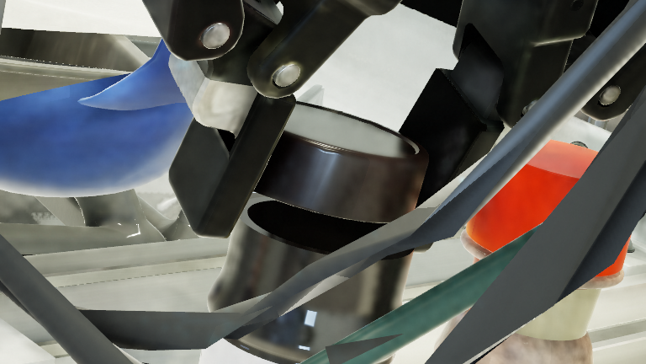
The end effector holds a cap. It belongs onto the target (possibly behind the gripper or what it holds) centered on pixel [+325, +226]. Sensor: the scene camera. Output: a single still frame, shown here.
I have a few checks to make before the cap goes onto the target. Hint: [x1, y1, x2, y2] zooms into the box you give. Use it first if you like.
[150, 14, 500, 364]
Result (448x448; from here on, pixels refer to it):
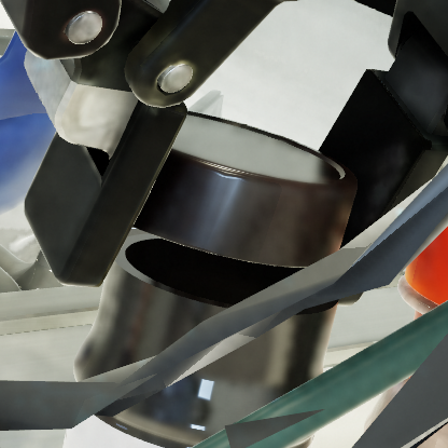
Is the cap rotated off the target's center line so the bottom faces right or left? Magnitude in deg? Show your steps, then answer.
Bottom at (208, 220)
10 mm back along its center line: (223, 164)
If it were straight, that would be at (219, 163)
The difference has a component of 3.8 px right
At about 5.99 px/mm, that's 3.8 / 5.99 = 0.6 mm
Its upper end leans asin(0.6 / 10) = 3° that way, so its bottom points left
So: Left, 3°
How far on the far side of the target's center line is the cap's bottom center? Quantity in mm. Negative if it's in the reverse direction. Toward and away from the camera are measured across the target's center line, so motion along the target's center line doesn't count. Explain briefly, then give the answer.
Bottom at (208, 220), target at (225, 271)
Gap along the axis ≈ 9.4 mm
Pushed straight on, it lands at (197, 273)
Its miss has a component of 7.5 px closer to the camera
Scale that way ≈ 1.68 px/mm
Offset = 7.5 / 1.68 = 4.5 mm
So: -4.5
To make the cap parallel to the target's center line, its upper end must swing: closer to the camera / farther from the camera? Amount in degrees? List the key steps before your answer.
If it were straight, the cap would be seen about 75° from end-on
It's seen about 77° from end-on
Its upper end leans 77 - 75 = 2° farther from the camera, so its bottom points closer to the camera
So: Closer, 2°
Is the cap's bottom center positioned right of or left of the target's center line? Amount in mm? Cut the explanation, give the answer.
Left, 4.6 mm
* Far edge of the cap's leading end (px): (214, 193)
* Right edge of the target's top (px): (340, 295)
